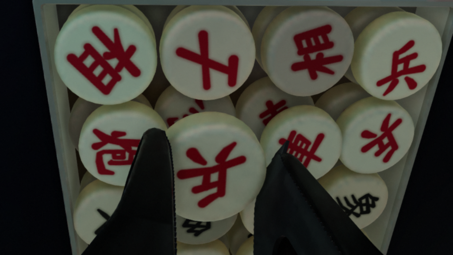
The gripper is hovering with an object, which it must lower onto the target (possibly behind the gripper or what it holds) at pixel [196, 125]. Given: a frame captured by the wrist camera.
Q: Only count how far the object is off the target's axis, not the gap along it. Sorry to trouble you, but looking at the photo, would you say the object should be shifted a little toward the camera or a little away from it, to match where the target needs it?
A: away
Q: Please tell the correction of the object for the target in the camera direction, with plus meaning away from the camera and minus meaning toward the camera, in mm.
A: +8.2 mm
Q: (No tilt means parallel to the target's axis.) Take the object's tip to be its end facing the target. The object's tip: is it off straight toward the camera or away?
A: Away, by 3.8°.
